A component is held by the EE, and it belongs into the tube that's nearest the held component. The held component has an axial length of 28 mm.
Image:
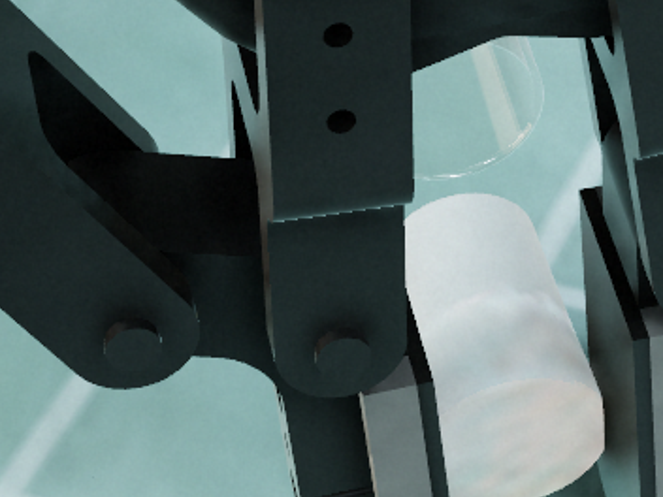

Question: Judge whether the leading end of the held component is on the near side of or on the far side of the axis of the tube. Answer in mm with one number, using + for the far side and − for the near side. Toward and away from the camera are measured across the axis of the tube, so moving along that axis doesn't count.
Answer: 10
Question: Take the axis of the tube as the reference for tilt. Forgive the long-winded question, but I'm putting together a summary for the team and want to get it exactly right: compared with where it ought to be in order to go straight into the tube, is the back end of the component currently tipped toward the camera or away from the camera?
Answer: Away
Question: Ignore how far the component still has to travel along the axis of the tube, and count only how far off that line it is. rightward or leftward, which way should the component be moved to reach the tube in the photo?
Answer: rightward
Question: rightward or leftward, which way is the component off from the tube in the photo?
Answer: leftward
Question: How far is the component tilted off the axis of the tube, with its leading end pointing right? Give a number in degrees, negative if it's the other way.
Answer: 1.6
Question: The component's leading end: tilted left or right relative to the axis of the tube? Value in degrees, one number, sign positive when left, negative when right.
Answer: -1.6
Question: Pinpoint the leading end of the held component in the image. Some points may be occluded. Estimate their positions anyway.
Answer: (459, 242)
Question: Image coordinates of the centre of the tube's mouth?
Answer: (451, 110)
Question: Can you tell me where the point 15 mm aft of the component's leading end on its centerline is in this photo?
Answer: (488, 349)
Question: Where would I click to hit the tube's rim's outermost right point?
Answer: (534, 83)
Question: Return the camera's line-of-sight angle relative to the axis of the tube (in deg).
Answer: 42.5
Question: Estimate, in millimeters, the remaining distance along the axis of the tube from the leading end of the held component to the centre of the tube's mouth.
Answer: 9 mm
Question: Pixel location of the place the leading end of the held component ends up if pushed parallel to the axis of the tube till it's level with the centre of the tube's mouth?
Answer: (440, 185)
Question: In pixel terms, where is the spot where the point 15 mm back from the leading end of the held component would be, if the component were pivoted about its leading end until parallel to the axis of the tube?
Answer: (490, 341)
